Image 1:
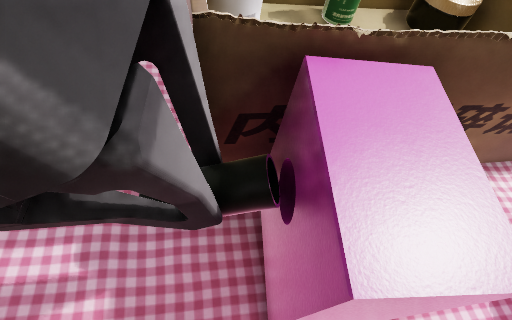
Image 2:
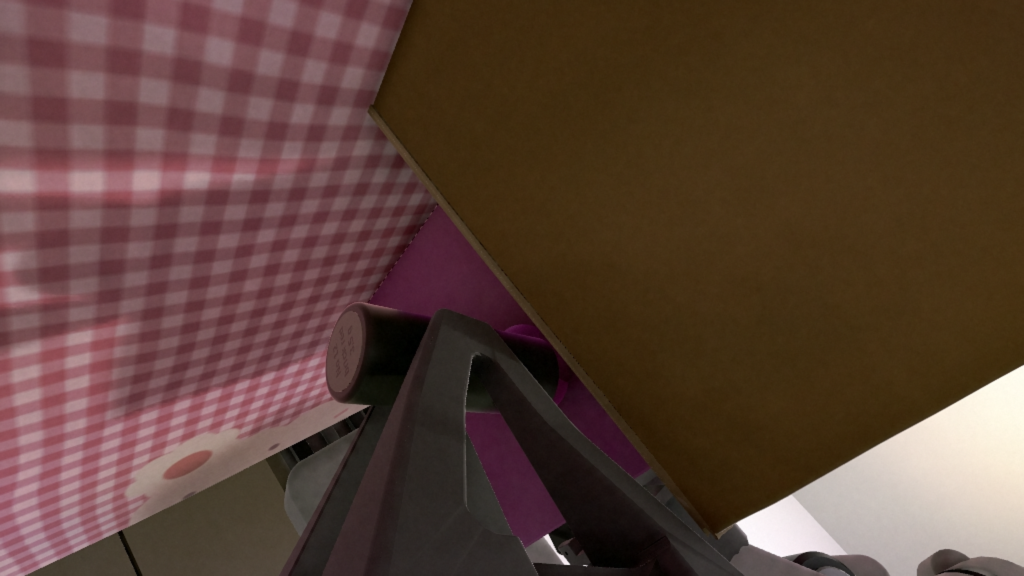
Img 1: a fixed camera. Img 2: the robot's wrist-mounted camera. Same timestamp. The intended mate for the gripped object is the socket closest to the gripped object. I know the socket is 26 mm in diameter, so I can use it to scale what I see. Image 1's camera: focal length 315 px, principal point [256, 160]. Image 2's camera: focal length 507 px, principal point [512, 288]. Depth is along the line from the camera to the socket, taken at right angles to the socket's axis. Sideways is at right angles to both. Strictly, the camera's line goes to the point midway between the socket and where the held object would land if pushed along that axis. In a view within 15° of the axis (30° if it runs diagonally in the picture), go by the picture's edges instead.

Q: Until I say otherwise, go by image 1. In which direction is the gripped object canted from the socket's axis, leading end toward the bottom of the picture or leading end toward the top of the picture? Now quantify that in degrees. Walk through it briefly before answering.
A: Leading end at [273, 180]
20 mm back along its center line: [225, 189]
If it were straight, that would be at [221, 179]
The difference has a component of 9.8 px toward the bottom of the picture
At about 2.57 px/mm, that's 9.8 / 2.57 = 3.8 mm
Its back end leans asin(3.8 / 20) = 11° that way, so its leading end points toward the top of the picture
Final answer: up, 11°
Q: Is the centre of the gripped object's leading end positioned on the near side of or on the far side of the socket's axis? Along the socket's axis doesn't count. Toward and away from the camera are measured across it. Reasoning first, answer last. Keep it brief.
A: Image 1: leading end at [273, 180], socket at [286, 191]
Image 2: leading end at [530, 376], socket at [528, 368]
Let g be the gap along the axis, d the offset away from image 1's camera, and s the offset downward in image 1
s ≈ -4.1 mm
In image 1 it looks 4.9 mm out along the axis: 0.97 g + 0.25 d = 4.9
In image 2 it looks 2.1 mm across the axis (down is positive): -0.97 d - 0.25 s = 2.1
Solving: g = 5.3 mm, d = -1.1 mm
Final answer: near side
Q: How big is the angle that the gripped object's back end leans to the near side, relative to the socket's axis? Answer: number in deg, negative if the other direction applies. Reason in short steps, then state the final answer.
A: If it were straight, the gripped object would be seen about 78° from end-on
It's seen about 101° from end-on
Its back end leans 101 - 78 = 23° to the far side, so its leading end points to the near side
Final answer: -23
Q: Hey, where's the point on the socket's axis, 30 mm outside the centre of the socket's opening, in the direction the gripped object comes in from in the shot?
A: [209, 189]
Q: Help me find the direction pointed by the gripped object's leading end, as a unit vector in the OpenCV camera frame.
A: [0.96, -0.19, -0.23]
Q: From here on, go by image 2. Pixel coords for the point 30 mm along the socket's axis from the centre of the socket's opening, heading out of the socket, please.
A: [461, 402]
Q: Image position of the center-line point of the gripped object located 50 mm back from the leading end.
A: [359, 353]
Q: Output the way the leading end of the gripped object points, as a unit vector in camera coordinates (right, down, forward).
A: [0.75, 0.21, 0.63]
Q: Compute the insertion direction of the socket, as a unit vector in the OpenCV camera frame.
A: [0.55, -0.14, 0.82]
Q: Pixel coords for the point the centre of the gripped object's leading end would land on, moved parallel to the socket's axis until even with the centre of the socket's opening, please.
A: [540, 370]
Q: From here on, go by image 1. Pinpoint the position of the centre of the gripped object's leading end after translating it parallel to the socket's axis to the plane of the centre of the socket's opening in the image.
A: [287, 180]
